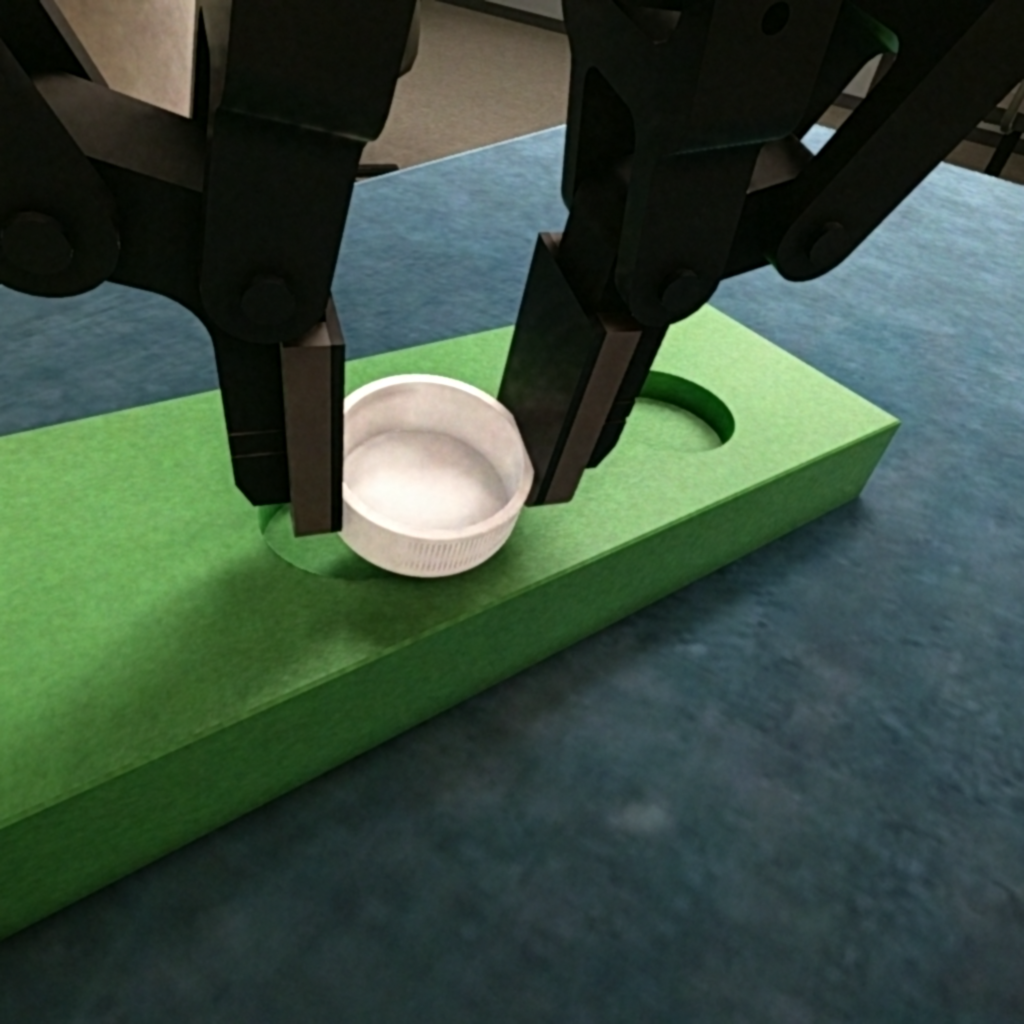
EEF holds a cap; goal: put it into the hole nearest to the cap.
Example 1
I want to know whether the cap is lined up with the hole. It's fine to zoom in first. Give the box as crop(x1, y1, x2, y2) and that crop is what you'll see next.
crop(80, 280, 610, 810)
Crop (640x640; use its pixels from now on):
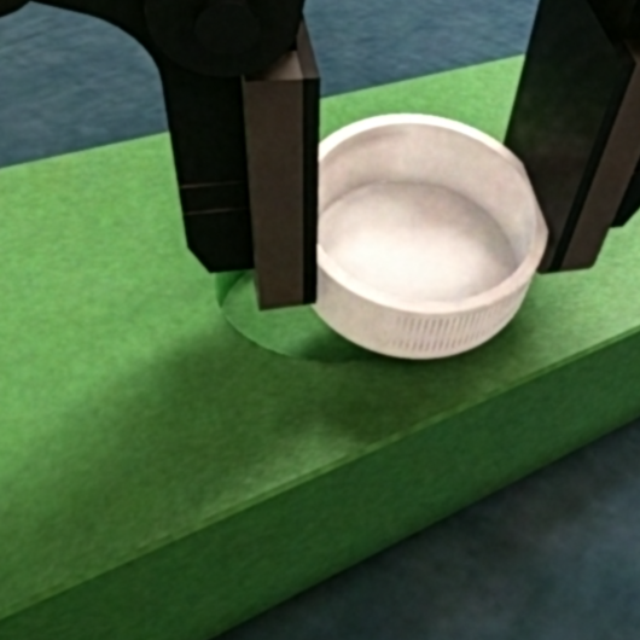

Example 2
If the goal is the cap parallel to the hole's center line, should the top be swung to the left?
yes

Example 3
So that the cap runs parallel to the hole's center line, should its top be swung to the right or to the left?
left

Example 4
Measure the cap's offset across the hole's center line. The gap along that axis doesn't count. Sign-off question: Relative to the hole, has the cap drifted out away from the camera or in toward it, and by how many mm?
In toward the camera, 4.3 mm

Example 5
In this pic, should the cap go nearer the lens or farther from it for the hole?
Farther

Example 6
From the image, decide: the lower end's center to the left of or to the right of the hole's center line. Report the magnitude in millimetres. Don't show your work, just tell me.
right, 10.6 mm

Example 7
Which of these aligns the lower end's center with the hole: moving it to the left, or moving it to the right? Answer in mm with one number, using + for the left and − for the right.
+10.6

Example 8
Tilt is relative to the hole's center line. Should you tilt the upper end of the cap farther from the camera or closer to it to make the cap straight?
farther

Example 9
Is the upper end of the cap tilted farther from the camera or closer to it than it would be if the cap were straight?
closer
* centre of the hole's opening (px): x=335, y=276
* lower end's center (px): x=412, y=266
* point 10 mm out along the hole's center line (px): x=335, y=221
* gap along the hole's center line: 6.2 mm
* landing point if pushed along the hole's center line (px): x=409, y=299
